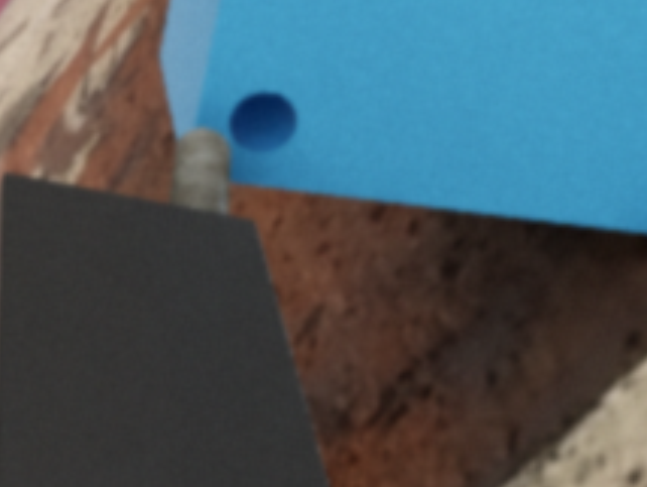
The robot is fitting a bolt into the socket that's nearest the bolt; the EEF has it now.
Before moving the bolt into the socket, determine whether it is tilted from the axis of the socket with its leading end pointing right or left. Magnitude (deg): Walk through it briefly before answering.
Leading end at (203, 151)
10 mm back along its center line: (199, 194)
If it were straight, that would be at (212, 188)
The difference has a component of 13.9 px left
At about 7.55 px/mm, that's 13.9 / 7.55 = 1.8 mm
Its rear end leans asin(1.8 / 10) = 10° that way, so its leading end points right
Final answer: 10° right

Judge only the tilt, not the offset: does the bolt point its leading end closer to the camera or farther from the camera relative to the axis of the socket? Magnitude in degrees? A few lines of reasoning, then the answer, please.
Leading end at (203, 151)
10 mm back along its center line: (199, 194)
If it were straight, that would be at (212, 188)
The difference has a component of 2.7 px farther from the camera
At about 6.56 px/mm, that's 2.7 / 6.56 = 0.4 mm
Its rear end leans asin(0.4 / 10) = 2° that way, so its leading end points closer to the camera
Final answer: 2° closer
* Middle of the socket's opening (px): (263, 122)
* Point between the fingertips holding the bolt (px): (96, 298)
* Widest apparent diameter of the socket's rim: 68 px
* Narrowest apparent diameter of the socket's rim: 59 px
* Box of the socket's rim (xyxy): [229, 92, 297, 152]
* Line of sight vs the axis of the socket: 29°
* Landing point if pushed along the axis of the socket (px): (199, 134)
